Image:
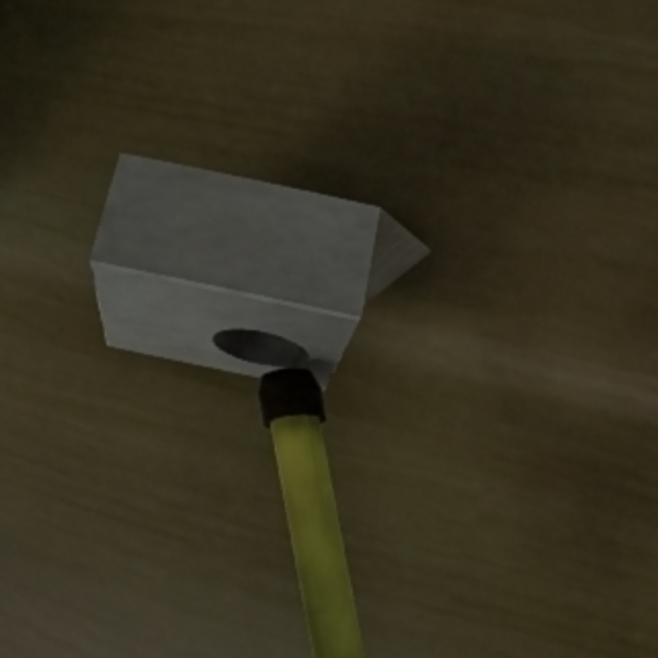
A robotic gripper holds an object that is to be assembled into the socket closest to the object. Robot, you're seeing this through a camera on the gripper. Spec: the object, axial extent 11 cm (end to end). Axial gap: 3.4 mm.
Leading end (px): [287, 376]
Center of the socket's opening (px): [260, 348]
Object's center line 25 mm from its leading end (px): [299, 512]
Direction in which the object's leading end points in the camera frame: [-0.10, -0.96, 0.27]
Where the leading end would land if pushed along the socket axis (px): [290, 358]

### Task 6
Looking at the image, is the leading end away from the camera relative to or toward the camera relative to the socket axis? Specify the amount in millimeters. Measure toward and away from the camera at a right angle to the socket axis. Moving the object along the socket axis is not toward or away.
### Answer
2.4 mm away

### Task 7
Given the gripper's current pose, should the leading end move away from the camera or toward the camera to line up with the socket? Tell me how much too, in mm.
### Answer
2.4 mm toward
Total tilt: 16 degrees
